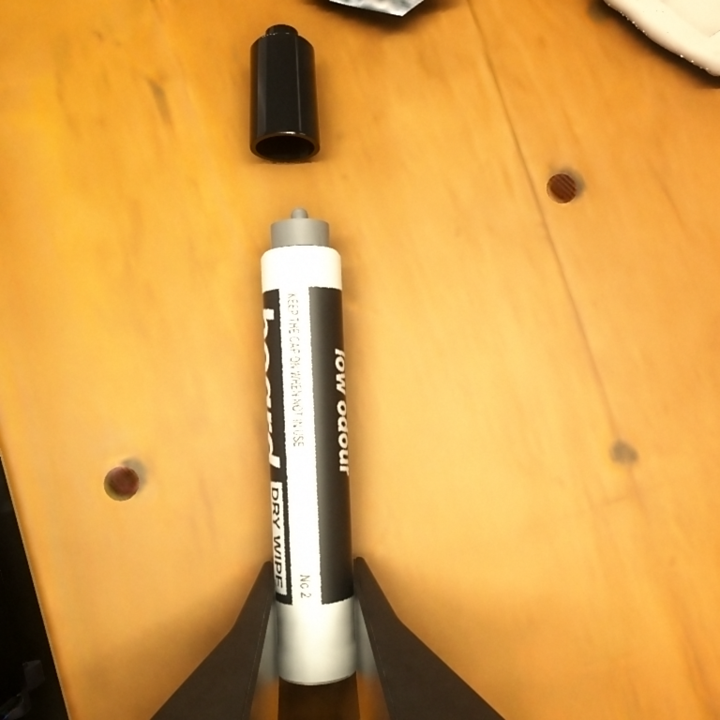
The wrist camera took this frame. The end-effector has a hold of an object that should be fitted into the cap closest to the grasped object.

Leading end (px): [299, 207]
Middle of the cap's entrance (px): [285, 148]
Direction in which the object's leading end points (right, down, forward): [-0.05, -1.00, 0.07]
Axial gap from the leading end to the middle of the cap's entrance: 17 mm
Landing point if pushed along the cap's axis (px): [296, 134]
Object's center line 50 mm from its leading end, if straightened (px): [305, 428]
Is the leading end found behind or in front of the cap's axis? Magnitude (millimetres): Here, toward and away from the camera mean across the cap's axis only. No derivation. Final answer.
In front, 7 mm
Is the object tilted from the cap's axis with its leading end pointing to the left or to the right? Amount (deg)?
Left, 0.6°
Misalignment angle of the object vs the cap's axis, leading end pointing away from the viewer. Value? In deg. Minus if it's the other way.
-3.1
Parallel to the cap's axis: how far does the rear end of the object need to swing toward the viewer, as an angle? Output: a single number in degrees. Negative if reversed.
3.1
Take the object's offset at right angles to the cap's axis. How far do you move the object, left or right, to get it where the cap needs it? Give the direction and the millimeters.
3 mm left
